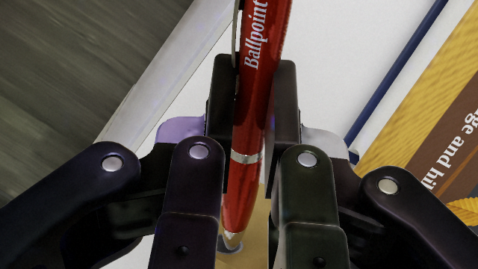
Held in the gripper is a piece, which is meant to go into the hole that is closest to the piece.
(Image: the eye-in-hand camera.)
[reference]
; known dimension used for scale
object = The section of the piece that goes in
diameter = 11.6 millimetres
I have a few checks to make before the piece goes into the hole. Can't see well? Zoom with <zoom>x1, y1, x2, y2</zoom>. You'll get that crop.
<zoom>160, 109, 320, 269</zoom>
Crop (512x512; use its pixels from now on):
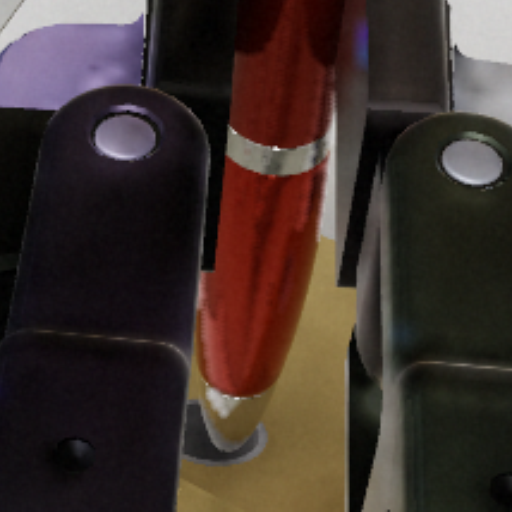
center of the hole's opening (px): (210, 431)
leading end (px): (227, 440)
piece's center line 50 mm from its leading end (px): (270, 155)
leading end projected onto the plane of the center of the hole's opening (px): (226, 449)
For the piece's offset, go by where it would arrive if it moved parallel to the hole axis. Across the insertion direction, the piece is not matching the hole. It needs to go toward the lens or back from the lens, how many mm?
Back from the lens, 3.4 mm.
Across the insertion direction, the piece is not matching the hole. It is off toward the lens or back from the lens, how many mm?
Toward the lens, 3.4 mm.
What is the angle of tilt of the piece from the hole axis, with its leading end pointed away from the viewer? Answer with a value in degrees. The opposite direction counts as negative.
20
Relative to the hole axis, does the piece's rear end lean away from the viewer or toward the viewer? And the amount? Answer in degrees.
toward, 20°
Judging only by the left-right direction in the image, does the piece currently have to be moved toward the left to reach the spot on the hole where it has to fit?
Yes
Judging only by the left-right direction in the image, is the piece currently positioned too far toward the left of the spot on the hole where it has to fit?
No
